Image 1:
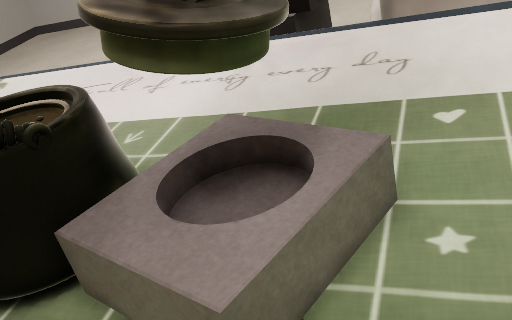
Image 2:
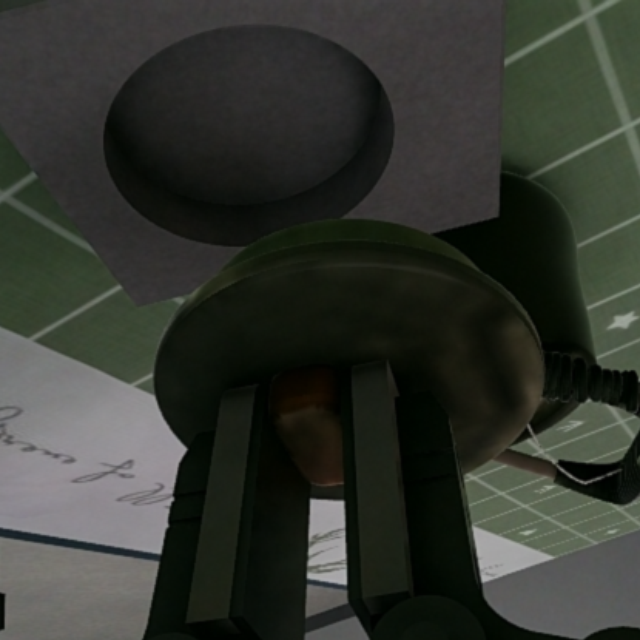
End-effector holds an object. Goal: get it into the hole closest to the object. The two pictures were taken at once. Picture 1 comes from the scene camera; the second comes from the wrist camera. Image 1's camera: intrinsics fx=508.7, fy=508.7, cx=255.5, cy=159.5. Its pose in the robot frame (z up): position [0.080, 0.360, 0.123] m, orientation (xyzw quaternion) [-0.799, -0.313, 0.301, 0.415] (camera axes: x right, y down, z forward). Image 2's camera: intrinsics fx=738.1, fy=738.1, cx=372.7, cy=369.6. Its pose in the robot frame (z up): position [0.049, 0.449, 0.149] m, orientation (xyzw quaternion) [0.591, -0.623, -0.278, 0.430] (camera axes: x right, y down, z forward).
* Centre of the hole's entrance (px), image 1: (234, 174)
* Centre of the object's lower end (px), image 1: (187, 45)
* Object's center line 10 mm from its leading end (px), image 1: (186, 11)
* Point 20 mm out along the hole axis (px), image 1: (220, 127)
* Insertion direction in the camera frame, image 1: [0.22, 0.85, 0.47]
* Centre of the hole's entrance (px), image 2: (255, 153)
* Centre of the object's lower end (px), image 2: (349, 335)
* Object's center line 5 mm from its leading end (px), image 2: (350, 358)
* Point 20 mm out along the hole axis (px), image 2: (268, 225)
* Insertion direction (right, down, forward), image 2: [-0.21, -0.85, 0.48]
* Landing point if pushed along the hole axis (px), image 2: (297, 109)
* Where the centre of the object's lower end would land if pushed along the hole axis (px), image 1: (231, 195)
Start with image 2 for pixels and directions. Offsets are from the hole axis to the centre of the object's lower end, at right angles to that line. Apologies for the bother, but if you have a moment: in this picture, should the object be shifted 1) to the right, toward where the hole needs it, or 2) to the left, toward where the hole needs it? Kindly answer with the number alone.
2
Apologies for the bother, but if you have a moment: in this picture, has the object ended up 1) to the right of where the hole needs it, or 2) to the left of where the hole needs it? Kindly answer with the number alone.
1
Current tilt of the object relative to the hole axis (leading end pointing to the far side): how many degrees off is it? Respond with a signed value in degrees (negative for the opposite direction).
12
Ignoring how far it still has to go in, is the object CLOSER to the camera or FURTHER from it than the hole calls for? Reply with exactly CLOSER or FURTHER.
CLOSER
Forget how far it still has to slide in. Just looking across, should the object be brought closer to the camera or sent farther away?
farther away
